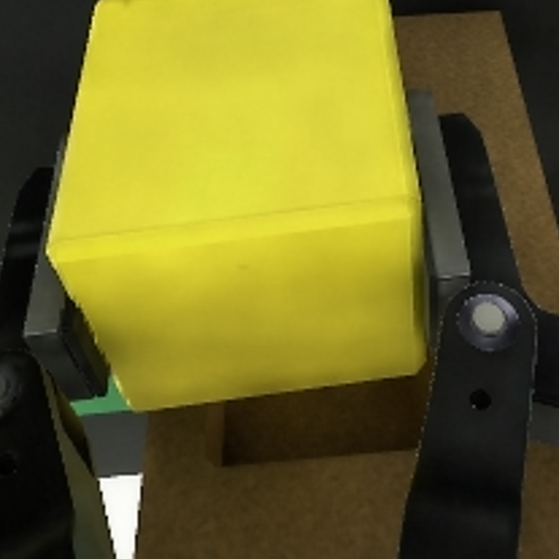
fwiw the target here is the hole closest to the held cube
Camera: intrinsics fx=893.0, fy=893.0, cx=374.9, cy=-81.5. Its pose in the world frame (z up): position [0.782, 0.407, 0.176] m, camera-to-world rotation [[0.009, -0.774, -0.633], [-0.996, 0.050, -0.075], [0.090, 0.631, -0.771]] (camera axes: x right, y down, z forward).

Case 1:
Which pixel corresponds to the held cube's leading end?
(275, 258)
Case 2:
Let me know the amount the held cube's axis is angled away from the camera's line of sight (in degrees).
31
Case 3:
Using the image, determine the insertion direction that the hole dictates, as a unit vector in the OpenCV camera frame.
[-0.01, 0.77, 0.63]
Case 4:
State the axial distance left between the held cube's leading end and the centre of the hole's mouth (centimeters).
2.32
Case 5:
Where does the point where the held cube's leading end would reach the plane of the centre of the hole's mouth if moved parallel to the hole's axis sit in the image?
(282, 320)
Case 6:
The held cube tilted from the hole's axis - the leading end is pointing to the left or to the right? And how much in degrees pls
4° right
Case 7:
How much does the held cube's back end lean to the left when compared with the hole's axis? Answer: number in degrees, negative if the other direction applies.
4
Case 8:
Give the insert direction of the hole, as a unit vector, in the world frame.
[-1.00, 0.00, 0.00]
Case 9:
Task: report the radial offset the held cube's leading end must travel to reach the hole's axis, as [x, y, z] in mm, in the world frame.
[0.0, -12.3, -0.3]
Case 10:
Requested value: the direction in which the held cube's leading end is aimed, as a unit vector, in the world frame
[-1.00, -0.07, 0.00]
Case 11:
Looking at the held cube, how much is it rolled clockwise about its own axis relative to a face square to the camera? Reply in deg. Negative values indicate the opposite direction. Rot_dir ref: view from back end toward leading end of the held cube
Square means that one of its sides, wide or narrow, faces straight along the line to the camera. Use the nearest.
12
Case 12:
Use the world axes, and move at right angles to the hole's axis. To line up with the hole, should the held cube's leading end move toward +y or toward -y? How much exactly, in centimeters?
1.23 cm -y
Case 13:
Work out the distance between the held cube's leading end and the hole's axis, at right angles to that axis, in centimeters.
1.23
